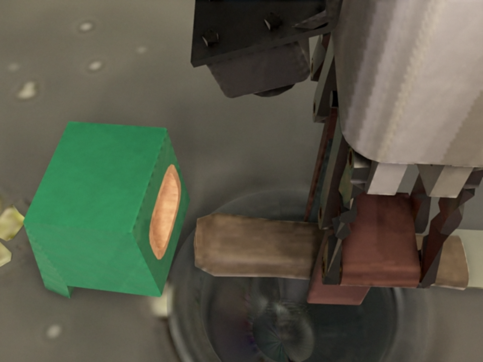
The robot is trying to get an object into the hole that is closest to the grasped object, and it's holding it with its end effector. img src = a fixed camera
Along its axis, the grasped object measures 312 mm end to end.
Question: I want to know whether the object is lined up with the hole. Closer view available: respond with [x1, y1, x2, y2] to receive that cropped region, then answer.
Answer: [120, 160, 310, 350]
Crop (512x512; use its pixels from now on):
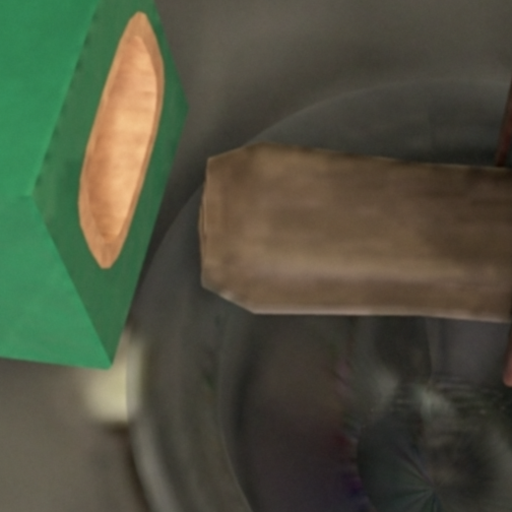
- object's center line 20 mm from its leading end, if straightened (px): [333, 234]
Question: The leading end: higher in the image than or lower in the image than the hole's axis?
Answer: lower
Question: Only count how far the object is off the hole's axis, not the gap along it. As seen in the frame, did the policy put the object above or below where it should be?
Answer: Below
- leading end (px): [198, 220]
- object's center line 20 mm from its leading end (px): [335, 231]
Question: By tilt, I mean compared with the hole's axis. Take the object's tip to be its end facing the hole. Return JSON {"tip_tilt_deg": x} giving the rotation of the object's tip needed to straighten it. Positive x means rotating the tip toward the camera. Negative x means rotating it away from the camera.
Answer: {"tip_tilt_deg": -17.9}
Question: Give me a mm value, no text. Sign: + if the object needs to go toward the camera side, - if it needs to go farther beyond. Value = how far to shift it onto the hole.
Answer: 13.4
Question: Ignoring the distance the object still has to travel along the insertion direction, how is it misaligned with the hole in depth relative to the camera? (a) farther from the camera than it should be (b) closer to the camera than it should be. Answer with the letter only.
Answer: a
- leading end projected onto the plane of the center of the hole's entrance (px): [145, 215]
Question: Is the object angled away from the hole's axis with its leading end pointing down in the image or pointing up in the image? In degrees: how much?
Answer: 1.4° down
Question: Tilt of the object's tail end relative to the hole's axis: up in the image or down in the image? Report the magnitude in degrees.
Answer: 1.4° up
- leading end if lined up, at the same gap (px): [178, 144]
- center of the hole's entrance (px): [123, 138]
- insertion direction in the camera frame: [-0.97, -0.08, 0.23]
